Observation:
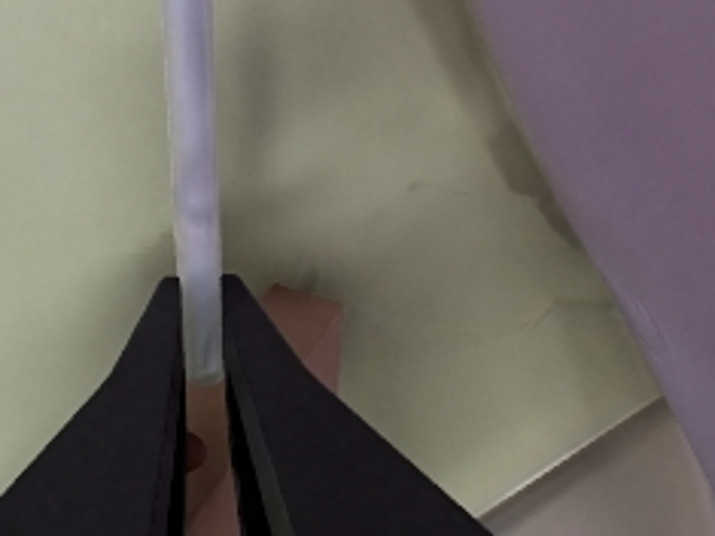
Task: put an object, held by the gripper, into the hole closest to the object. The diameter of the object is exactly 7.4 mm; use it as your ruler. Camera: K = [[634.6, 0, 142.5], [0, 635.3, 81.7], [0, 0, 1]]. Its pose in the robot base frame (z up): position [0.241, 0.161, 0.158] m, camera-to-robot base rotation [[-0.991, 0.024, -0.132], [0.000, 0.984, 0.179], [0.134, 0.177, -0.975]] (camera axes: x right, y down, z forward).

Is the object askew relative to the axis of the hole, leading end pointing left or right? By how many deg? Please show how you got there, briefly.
Leading end at (204, 376)
50 mm back along its center line: (191, 110)
If it were straight, that would be at (209, 99)
The difference has a component of 18.5 px left
At about 6.33 px/mm, that's 18.5 / 6.33 = 2.9 mm
Its tail end leans asin(2.9 / 50) = 3° that way, so its leading end points right
Answer: 3° right
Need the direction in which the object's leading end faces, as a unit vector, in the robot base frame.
[-0.08, 0.99, -0.10]
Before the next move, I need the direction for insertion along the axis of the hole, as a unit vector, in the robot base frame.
[0.00, 1.00, 0.00]
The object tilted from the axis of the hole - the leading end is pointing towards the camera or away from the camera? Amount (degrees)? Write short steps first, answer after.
If it were straight, the object would be seen about 55° from end-on
It's seen about 48° from end-on
Its tail end leans 55 - 48 = 7° towards the camera, so its leading end points away from the camera
Answer: 7° away
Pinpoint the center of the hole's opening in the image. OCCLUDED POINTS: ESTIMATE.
(176, 450)
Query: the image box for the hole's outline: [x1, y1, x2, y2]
[146, 428, 207, 473]
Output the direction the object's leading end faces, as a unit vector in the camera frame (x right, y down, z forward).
[0.07, 0.95, 0.29]
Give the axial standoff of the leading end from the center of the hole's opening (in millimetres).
15.4
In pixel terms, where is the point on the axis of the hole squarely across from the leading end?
(177, 374)
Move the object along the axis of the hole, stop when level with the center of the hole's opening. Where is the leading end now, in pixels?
(202, 452)
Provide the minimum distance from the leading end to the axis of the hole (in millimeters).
4.7
